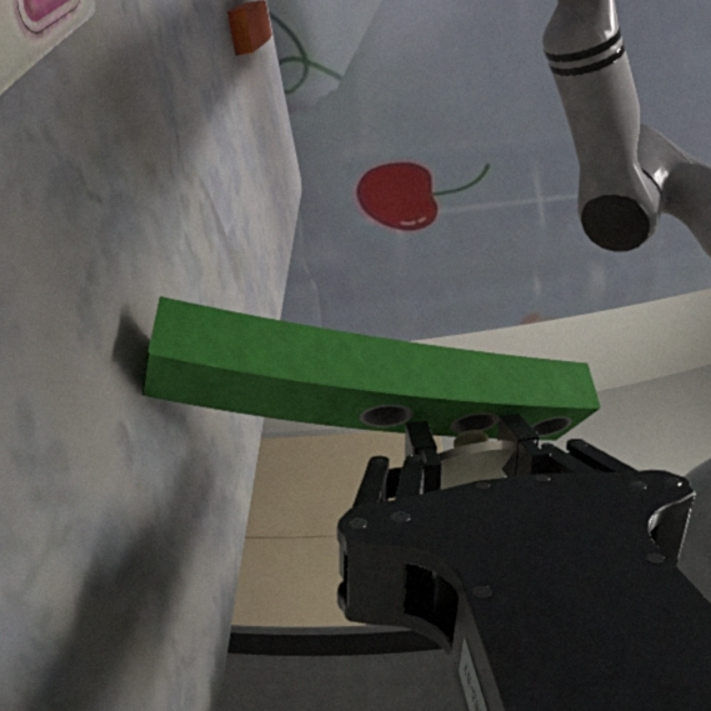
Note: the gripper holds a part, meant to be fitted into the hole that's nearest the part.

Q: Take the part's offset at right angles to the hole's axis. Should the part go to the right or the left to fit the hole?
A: It should go to the right.

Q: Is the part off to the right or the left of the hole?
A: It's off to the left.

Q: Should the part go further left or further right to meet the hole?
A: right

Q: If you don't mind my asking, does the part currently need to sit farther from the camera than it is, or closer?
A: closer

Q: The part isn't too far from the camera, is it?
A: Yes, it is.

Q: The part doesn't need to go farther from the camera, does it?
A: No, it doesn't.
